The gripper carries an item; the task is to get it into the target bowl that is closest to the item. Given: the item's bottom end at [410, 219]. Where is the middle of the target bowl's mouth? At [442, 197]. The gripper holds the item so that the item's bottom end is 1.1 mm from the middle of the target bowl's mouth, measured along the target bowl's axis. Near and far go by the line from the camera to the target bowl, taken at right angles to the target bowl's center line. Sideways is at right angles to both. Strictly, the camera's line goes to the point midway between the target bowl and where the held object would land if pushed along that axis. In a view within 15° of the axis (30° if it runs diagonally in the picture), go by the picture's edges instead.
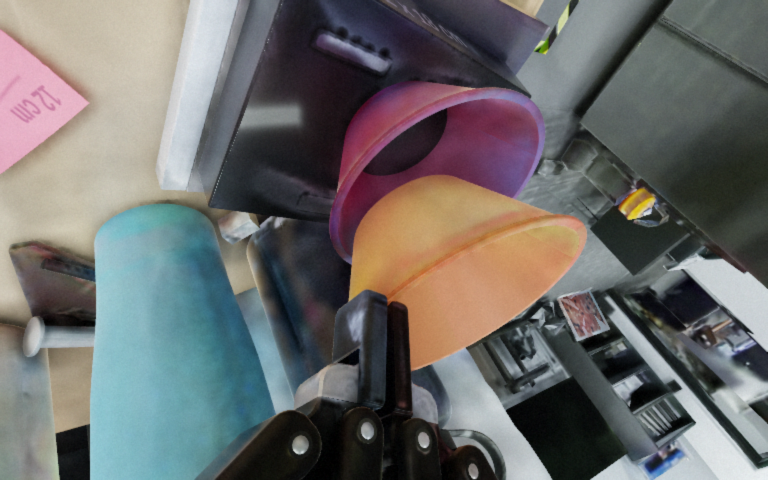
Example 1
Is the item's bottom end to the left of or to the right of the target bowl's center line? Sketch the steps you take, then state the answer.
Leading end at [410, 219], target bowl at [442, 197]
Gap along the axis ≈ 1.1 mm
Pushed straight in, it lands at [409, 217]
Its miss has a component of 38.7 px to the left
Scale that way ≈ 1.97 px/mm
Offset = 38.7 / 1.97 = 19.6 mm
Answer: Left
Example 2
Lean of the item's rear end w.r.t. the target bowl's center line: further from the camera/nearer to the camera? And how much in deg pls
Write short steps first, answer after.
Leading end at [410, 219]
50 mm back along its center line: [460, 299]
If it were straight, that would be at [460, 298]
The difference has a component of 0.9 px further from the camera
At about 0.78 px/mm, that's 0.9 / 0.78 = 1.2 mm
Its rear end leans asin(1.2 / 50) = 1° that way, so its leading end points nearer to the camera
Answer: 1° further
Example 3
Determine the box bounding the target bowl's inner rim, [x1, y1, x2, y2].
[339, 99, 537, 265]
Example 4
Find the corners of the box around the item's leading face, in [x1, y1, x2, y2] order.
[353, 172, 463, 258]
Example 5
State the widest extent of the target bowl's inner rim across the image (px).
228
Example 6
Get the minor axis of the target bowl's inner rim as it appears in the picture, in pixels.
123
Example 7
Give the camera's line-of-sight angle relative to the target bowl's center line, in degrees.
57
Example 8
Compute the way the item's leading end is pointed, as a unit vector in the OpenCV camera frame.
[-0.42, -0.75, 0.51]
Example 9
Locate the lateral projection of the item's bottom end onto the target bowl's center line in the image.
[443, 198]
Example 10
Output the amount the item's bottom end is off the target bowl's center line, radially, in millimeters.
19.7
